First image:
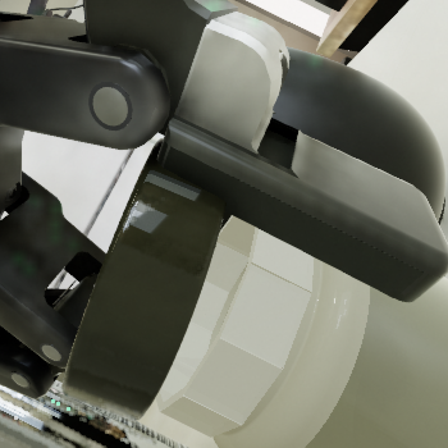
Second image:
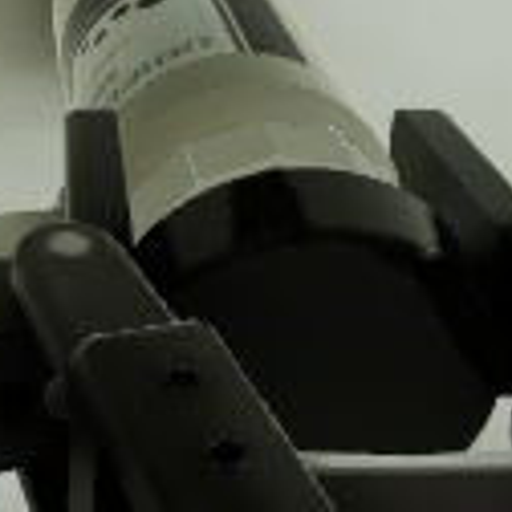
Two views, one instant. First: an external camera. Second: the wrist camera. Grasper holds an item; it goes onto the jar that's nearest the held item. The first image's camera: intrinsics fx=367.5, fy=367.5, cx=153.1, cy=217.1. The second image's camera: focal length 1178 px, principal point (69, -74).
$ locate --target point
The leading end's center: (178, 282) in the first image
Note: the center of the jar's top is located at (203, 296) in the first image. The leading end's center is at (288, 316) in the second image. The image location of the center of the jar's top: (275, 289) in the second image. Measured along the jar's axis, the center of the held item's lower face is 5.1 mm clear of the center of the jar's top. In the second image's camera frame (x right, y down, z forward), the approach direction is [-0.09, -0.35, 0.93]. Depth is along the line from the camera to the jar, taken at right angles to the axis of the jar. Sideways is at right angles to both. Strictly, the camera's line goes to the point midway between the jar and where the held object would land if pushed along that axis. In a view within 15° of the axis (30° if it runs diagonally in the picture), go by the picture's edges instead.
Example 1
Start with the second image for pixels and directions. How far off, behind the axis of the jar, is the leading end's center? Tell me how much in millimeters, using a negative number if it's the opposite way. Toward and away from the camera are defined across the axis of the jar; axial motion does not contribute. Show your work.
The second image: leading end at (288, 316), jar at (275, 289)
The first image: leading end at (178, 282), jar at (203, 296)
Let g be the gap along the axis, d the offset away from the second image's camera, and s the offset to the right in the second image
s ≈ 0.3 mm
In the second image it looks 3.5 mm out along the axis: 0.65 g + 0.76 d = 3.5
In the first image it looks 4.9 mm out along the axis: 0.98 g - 0.19 d - 0.07 s = 4.9
Solving: g = 5.1 mm, d = 0.3 mm
Answer: +0.3
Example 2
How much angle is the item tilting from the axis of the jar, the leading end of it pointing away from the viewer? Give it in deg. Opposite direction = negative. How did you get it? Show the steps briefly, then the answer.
Leading end at (288, 316)
10 mm back along its center line: (305, 379)
If it were straight, that would be at (312, 374)
The difference has a component of 2.7 px away from the viewer
At about 6.85 px/mm, that's 2.7 / 6.85 = 0.4 mm
Its back end leans asin(0.4 / 10) = 2° that way, so its leading end points toward the viewer
Answer: -2
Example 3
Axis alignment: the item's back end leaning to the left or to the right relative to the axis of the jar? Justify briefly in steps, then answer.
Leading end at (288, 316)
10 mm back along its center line: (305, 379)
If it were straight, that would be at (312, 374)
The difference has a component of 8.1 px to the left
At about 8.79 px/mm, that's 8.1 / 8.79 = 0.9 mm
Its back end leans asin(0.9 / 10) = 5° that way, so its leading end points to the right
Answer: Left
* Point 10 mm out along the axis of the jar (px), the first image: (152, 271)
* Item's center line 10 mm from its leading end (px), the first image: (124, 262)
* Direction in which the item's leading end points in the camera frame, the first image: [0.94, 0.35, 0.01]
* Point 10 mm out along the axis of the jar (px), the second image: (297, 343)
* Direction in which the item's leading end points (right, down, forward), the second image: [-0.02, -0.41, 0.91]
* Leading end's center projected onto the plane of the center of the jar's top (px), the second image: (278, 290)
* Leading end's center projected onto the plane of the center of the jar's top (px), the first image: (204, 295)
